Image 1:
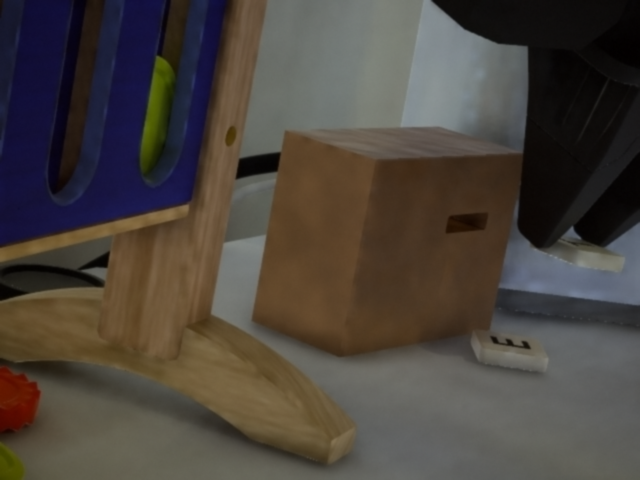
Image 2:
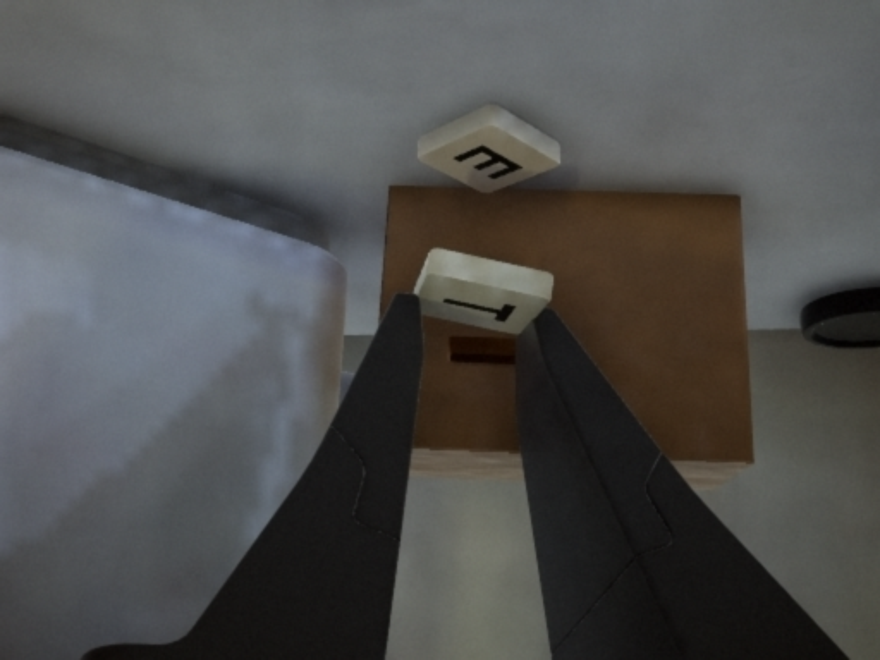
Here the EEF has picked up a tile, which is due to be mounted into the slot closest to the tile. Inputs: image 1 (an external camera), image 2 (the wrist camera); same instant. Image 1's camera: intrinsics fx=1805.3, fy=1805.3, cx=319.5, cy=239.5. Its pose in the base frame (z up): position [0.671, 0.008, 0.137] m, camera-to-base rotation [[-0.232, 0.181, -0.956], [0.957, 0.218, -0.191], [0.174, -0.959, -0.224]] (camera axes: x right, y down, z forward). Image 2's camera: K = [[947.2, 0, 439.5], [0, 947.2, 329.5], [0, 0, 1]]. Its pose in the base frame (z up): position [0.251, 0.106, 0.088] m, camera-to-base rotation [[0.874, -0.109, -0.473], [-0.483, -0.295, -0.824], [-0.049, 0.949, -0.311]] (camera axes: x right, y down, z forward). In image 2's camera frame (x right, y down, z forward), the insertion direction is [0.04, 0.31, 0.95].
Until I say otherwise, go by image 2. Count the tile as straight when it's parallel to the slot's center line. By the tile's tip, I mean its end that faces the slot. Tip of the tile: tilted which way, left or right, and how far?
12° to the left
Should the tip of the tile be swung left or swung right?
It should be swung right.
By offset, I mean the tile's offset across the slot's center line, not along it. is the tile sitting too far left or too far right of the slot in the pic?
too far left
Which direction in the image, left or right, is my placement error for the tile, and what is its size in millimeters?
Left, 5.7 mm
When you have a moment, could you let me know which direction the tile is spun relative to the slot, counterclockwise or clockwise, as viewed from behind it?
Clockwise
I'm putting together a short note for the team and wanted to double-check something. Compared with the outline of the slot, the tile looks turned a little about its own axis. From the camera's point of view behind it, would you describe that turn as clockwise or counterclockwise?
Clockwise
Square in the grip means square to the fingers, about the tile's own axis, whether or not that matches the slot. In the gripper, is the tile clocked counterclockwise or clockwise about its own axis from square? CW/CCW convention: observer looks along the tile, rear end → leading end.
clockwise
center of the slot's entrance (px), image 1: [467, 222]
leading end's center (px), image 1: [552, 242]
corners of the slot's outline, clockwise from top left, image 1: [448, 215], [488, 212], [485, 229], [445, 233]
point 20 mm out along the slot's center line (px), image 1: [525, 242]
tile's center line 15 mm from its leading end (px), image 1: [591, 257]
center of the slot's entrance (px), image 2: [499, 350]
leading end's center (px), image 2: [467, 312]
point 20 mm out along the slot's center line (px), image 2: [501, 316]
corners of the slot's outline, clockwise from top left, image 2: [448, 335], [551, 339], [551, 365], [446, 361]
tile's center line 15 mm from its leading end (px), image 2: [486, 282]
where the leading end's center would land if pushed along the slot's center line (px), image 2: [469, 355]
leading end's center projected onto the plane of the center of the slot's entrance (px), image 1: [479, 217]
